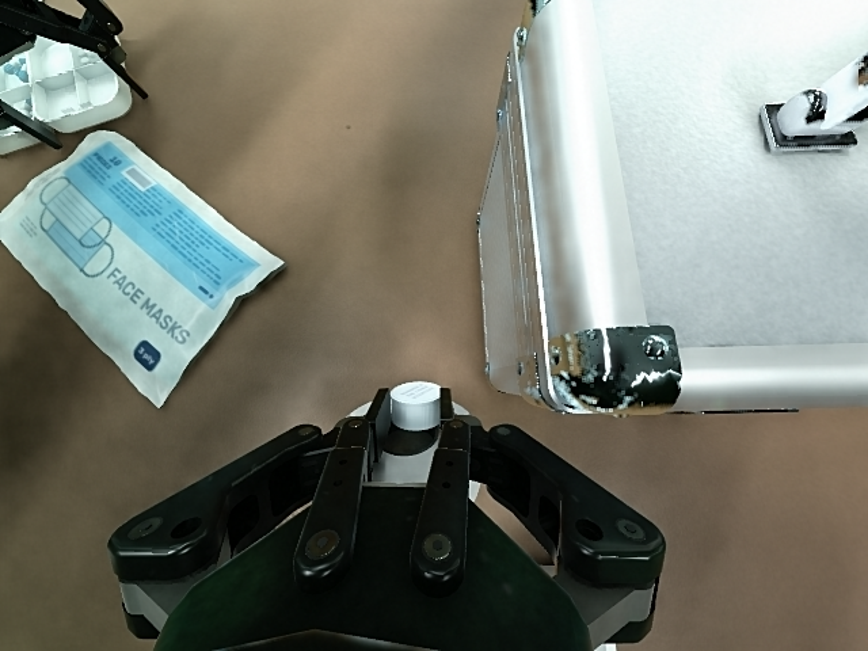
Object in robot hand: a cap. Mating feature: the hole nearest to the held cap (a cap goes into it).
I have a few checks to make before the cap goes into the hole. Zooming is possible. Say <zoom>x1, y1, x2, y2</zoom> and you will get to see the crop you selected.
<zoom>320, 350, 470, 500</zoom>
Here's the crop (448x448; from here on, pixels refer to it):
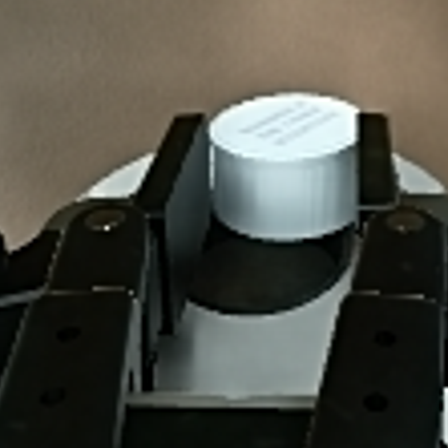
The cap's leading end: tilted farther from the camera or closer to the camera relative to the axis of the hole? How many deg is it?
7.9° closer
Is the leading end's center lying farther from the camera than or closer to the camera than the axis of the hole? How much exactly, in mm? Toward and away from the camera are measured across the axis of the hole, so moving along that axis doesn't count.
2.1 mm farther
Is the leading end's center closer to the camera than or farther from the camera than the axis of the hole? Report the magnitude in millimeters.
2.1 mm farther
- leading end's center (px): [291, 198]
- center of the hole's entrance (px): [258, 246]
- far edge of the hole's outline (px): [258, 195]
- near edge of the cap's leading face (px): [294, 239]
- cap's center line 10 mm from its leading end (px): [289, 150]
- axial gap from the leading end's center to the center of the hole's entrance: 9.0 mm
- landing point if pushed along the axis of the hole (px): [292, 237]
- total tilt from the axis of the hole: 7.9°
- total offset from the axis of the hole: 6.9 mm
